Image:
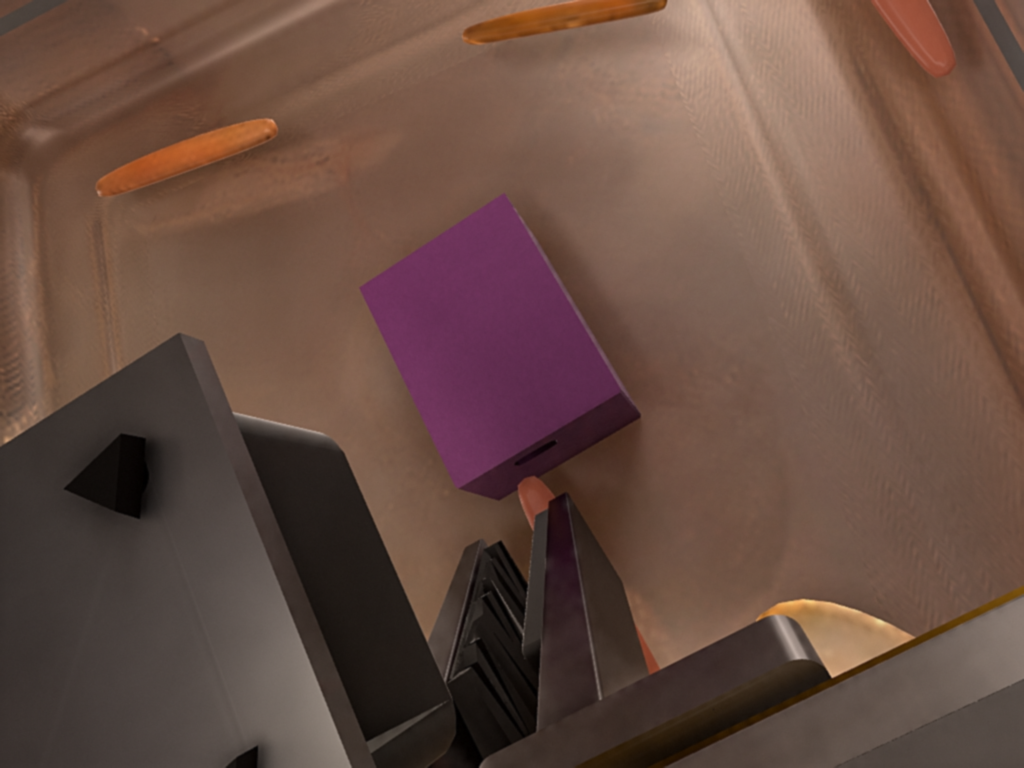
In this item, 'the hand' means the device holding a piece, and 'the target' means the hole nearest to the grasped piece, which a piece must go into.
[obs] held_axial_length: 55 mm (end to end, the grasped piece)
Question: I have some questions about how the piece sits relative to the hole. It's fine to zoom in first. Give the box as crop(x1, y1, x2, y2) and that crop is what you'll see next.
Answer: crop(440, 420, 580, 560)
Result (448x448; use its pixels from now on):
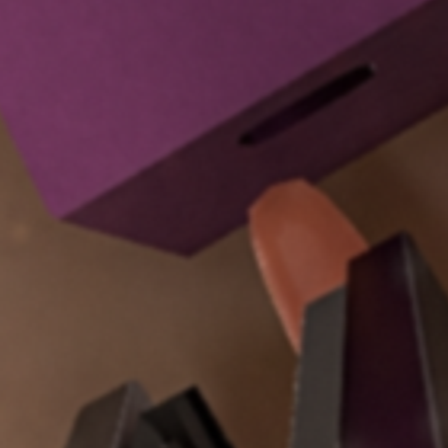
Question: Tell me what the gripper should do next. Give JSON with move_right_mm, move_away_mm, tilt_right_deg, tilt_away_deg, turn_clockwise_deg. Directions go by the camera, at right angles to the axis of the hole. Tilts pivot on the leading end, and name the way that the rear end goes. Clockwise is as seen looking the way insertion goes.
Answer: {"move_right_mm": 3.9, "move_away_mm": -5.9, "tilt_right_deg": -3, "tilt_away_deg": -9, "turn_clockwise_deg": 0}
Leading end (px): (271, 186)
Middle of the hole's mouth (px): (307, 106)
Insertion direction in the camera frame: [-0.44, -0.83, 0.35]
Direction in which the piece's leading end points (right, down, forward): [-0.50, -0.84, 0.19]
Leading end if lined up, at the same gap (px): (320, 131)
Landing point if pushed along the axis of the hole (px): (259, 161)
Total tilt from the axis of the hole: 9.8°
